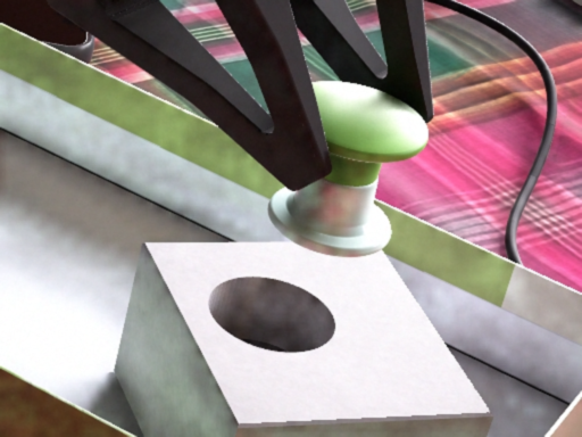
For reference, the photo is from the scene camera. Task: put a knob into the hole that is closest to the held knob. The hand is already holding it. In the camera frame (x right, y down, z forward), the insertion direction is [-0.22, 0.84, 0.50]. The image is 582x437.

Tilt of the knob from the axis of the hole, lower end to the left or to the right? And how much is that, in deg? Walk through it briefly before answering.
Lower end at [328, 223]
30 mm back along its center line: [356, 117]
If it were straight, that would be at [357, 118]
The difference has a component of 0.9 px to the left
At about 4.2 px/mm, that's 0.9 / 4.2 = 0.2 mm
Its upper end leans asin(0.2 / 30) = 0° that way
=> 0°
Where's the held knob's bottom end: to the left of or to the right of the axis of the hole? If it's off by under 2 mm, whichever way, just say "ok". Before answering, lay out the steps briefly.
Lower end at [328, 223], hole at [272, 313]
Gap along the axis ≈ 31.9 mm
Pushed straight in, it lands at [299, 329]
Its miss has a component of 30.6 px to the right
Scale that way ≈ 3.94 px/mm
Offset = 30.6 / 3.94 = 7.8 mm
=> right
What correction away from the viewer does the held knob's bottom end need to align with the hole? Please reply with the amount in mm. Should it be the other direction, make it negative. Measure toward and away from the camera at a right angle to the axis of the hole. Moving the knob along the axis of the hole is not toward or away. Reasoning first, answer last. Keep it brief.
Lower end at [328, 223], hole at [272, 313]
Gap along the axis ≈ 31.9 mm
Pushed straight in, it lands at [299, 329]
Its miss has a component of 7.8 px toward the viewer
Scale that way ≈ 2.13 px/mm
Offset = 7.8 / 2.13 = 3.7 mm
=> 3.7
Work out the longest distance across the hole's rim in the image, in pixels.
130 px
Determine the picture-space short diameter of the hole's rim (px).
70 px
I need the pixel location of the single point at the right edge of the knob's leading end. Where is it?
[389, 240]
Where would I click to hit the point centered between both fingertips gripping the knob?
[364, 155]
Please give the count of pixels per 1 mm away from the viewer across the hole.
2.1
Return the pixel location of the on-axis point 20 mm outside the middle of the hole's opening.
[289, 248]
